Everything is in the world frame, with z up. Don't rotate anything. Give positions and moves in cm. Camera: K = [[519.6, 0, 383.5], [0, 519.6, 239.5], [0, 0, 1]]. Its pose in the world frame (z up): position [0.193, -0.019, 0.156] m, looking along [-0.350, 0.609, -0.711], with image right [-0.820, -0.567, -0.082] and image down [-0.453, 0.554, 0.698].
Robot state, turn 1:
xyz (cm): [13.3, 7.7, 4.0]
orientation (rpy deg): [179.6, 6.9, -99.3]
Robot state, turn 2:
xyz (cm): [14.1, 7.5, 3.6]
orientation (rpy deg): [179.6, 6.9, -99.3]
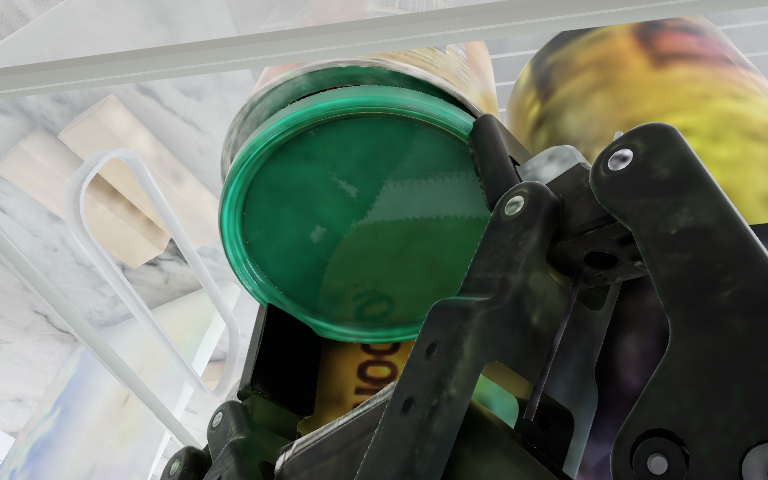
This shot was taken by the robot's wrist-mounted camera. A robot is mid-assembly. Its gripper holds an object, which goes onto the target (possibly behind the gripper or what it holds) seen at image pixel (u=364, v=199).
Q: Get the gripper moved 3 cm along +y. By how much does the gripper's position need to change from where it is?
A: [0.0, 3.0, 0.0]
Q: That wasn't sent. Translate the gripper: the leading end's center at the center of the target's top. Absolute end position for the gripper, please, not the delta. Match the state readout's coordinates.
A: [14.6, 7.3, 2.9]
